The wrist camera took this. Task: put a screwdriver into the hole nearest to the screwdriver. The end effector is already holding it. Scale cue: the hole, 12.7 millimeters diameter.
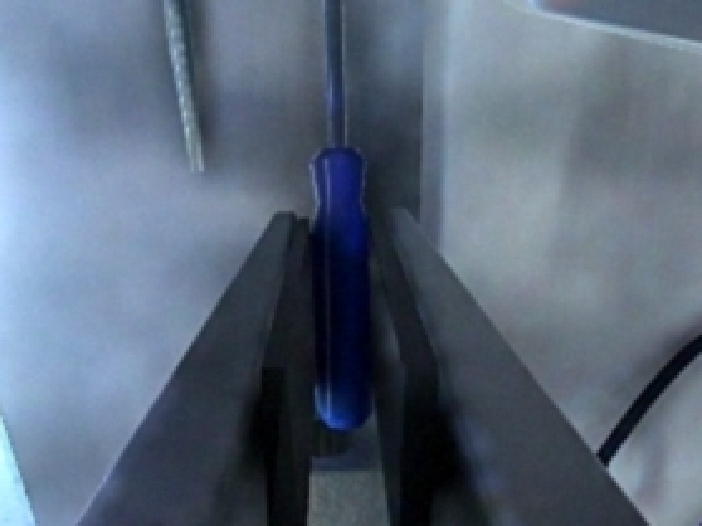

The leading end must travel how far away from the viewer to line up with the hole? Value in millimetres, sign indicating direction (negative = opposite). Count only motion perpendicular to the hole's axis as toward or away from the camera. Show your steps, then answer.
Leading end at [346, 421], hole at [324, 436]
Gap along the axis ≈ 3.5 mm
Pushed straight in, it lands at [347, 436]
Its miss has a component of 0.6 px toward the viewer
Scale that way ≈ 3.09 px/mm
Offset = 0.6 / 3.09 = 0.2 mm
Answer: 0.2
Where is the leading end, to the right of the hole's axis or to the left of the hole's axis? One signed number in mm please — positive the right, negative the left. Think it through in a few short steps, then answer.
Leading end at [346, 421], hole at [324, 436]
Gap along the axis ≈ 3.5 mm
Pushed straight in, it lands at [347, 436]
Its miss has a component of 22.6 px to the right
Scale that way ≈ 5.17 px/mm
Offset = 22.6 / 5.17 = 4.4 mm
Answer: 4.4
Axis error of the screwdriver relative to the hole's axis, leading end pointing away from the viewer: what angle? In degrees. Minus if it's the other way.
-10
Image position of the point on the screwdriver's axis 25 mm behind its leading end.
[342, 291]
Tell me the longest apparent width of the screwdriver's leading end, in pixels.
51
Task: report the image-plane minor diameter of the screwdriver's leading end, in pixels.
20
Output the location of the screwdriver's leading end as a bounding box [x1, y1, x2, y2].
[321, 411, 372, 431]
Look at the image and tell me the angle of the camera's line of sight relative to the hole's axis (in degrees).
55
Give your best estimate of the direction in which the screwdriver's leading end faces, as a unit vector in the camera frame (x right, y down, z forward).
[0.04, 0.99, 0.16]
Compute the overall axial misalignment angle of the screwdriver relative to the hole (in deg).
10
